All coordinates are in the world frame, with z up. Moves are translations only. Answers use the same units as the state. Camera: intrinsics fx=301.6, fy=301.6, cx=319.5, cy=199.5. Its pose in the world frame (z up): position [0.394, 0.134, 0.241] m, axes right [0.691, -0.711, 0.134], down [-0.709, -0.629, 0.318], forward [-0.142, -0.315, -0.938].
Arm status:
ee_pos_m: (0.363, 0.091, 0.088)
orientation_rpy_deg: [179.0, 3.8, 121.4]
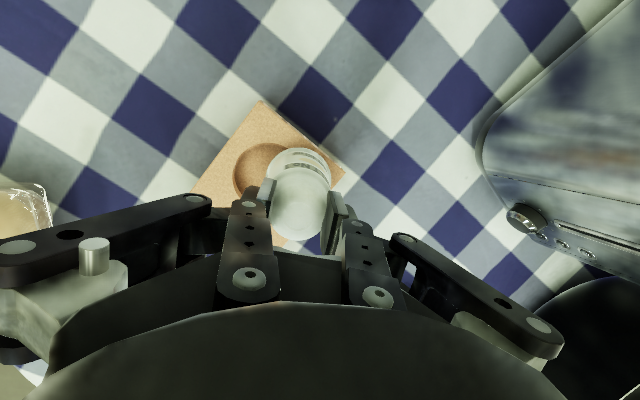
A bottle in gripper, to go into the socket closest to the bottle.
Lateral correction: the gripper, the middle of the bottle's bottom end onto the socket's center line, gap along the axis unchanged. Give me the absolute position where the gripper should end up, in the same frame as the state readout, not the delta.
(0.349, 0.106, 0.088)

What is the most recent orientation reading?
[179.0, 3.8, 121.4]
